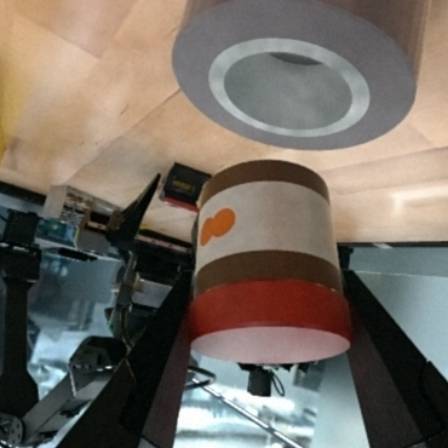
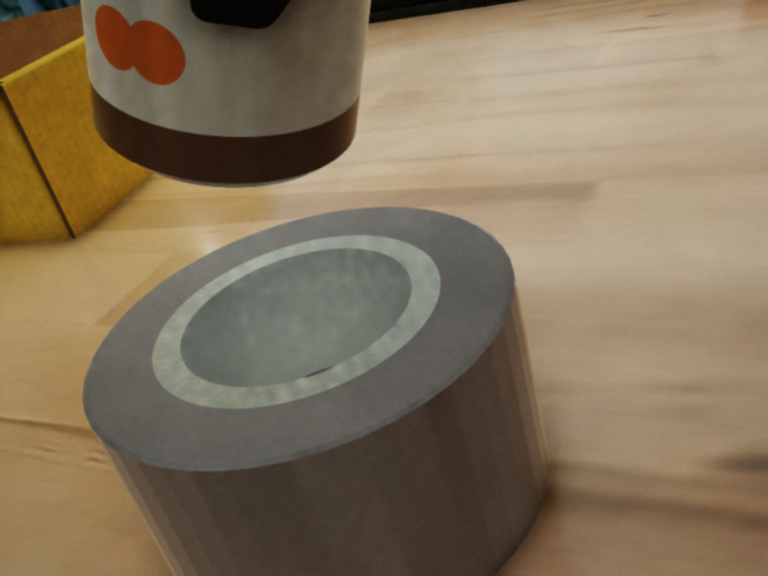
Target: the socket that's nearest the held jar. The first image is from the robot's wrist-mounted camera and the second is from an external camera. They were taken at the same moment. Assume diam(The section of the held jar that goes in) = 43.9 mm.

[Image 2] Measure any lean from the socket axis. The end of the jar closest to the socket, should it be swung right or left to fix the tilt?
It should be swung right.
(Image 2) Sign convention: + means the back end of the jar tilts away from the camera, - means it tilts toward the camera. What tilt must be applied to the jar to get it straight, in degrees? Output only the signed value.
+14
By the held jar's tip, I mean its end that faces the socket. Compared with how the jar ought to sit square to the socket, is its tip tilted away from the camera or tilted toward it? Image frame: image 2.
Away from the camera
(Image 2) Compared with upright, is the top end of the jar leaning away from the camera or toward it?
toward
